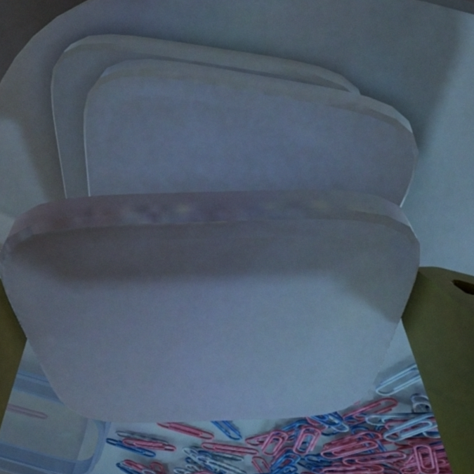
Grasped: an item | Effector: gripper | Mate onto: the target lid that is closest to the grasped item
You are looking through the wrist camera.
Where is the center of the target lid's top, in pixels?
(232, 216)
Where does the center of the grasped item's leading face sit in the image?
(213, 318)
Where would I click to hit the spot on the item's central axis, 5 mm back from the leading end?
(213, 340)
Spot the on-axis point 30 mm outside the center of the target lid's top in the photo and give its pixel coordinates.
(213, 322)
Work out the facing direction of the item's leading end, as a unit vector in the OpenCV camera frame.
[-0.02, -0.58, 0.81]
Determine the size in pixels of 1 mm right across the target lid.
3.8
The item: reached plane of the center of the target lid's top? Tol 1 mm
No
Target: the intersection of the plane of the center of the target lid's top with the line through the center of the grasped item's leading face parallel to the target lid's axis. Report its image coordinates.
(227, 233)
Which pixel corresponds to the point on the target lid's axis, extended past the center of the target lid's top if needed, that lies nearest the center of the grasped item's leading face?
(217, 301)
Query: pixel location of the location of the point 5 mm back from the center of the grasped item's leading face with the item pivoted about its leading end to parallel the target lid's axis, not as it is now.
(209, 339)
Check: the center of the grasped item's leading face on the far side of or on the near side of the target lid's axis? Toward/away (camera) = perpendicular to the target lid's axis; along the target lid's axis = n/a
Far side
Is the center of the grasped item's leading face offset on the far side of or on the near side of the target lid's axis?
Far side
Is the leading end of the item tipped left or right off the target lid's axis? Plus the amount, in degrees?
Left, 10.2°
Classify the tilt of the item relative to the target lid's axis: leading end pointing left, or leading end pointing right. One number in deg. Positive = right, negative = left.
-10.2
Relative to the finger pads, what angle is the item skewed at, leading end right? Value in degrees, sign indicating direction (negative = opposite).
-0.3
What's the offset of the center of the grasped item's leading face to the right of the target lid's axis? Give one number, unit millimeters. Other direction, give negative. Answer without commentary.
-0.3
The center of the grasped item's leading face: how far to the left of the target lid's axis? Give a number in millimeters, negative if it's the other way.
+0.3
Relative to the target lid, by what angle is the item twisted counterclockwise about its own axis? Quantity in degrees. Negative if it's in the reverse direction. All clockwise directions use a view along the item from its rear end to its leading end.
+7.0
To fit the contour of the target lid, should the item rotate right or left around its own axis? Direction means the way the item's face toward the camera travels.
Right
